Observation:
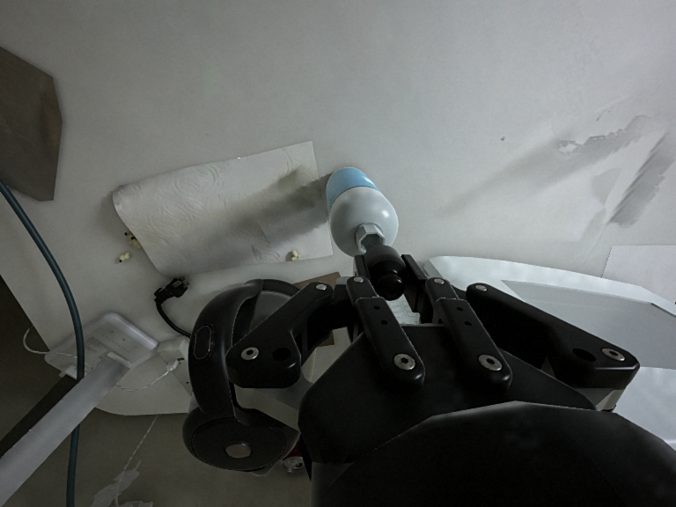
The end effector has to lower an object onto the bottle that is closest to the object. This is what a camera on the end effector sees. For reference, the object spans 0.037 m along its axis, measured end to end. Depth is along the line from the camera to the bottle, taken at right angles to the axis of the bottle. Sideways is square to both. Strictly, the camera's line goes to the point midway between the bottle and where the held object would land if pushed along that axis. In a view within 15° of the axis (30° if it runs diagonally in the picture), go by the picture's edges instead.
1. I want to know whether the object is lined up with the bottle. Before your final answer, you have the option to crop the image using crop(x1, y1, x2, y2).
crop(340, 210, 450, 320)
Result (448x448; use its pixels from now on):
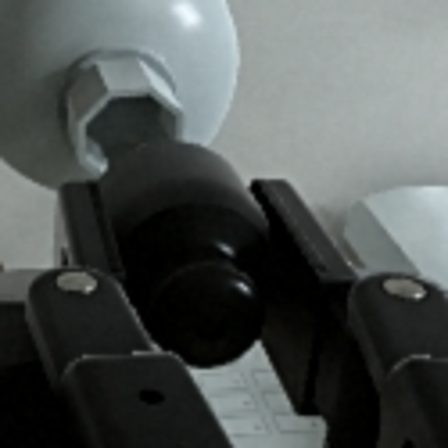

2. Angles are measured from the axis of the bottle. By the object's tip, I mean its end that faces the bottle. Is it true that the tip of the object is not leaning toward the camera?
Yes

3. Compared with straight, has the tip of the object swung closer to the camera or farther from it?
farther
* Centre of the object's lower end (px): (165, 214)
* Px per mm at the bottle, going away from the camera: 4.5
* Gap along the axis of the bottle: 33.4 mm
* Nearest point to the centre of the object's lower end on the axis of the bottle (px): (168, 222)
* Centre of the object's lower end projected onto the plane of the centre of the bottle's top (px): (128, 131)
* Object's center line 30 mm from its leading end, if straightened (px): (210, 317)
